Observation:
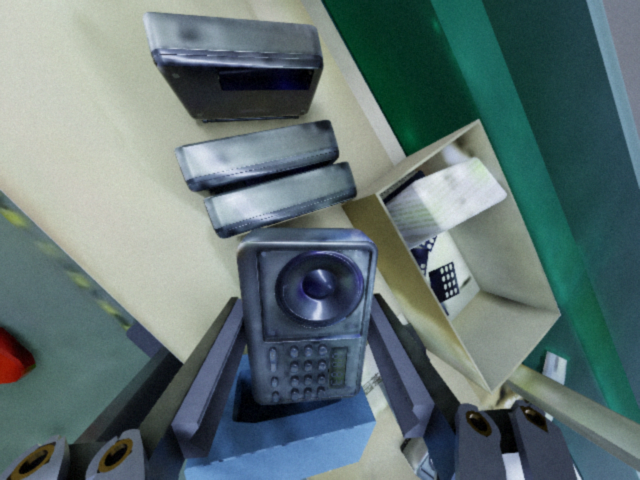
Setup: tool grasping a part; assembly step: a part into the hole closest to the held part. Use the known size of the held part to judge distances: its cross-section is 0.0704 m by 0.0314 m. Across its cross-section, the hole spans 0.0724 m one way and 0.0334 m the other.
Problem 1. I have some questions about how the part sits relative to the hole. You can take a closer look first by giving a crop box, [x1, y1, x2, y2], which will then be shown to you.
[180, 150, 510, 480]
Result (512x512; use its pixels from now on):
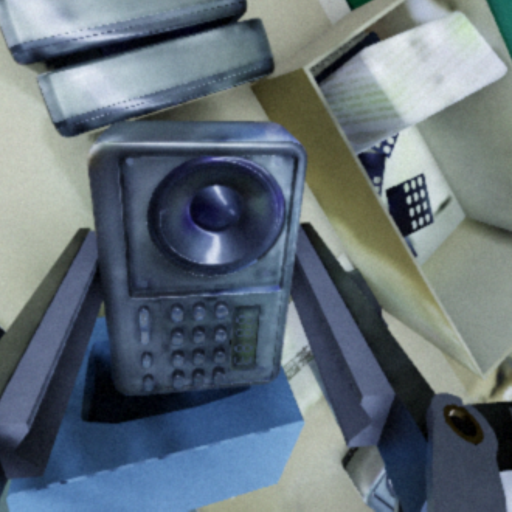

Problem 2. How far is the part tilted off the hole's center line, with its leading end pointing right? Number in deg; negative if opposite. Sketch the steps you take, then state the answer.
Leading end at [197, 359]
50 mm back along its center line: [198, 271]
If it were straight, that would be at [213, 278]
The difference has a component of 15.6 px left
At about 2.48 px/mm, that's 15.6 / 2.48 = 6.3 mm
Its tail end leans asin(6.3 / 50) = 7° that way, so its leading end points right
Final answer: 7

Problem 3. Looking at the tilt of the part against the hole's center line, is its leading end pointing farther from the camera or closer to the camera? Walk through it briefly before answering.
Leading end at [197, 359]
50 mm back along its center line: [198, 271]
If it were straight, that would be at [213, 278]
The difference has a component of 5.7 px farther from the camera
At about 1.98 px/mm, that's 5.7 / 1.98 = 2.9 mm
Its tail end leans asin(2.9 / 50) = 3° that way, so its leading end points closer to the camera
Final answer: closer

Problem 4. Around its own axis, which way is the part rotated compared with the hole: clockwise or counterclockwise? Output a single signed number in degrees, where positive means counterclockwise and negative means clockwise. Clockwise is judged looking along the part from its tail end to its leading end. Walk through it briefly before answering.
Across its leading end, its midline runs from [126, 364] to [265, 354]
Matched to the hole, that would run from [125, 376] to [261, 344]
So it's rolled about 9° clockwise
Final answer: -9

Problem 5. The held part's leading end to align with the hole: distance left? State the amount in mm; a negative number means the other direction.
12.0

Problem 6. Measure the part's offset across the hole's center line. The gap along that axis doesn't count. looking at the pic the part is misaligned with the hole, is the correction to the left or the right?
to the left

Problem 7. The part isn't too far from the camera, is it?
Yes, it is.

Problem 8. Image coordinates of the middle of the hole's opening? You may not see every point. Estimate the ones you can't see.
[169, 367]

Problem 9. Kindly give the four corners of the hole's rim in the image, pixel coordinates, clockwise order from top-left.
[90, 342], [233, 323], [254, 394], [77, 432]

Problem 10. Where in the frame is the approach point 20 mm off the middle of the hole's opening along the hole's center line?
[173, 338]

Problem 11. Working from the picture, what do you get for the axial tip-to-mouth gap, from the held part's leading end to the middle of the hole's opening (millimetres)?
5.8 mm
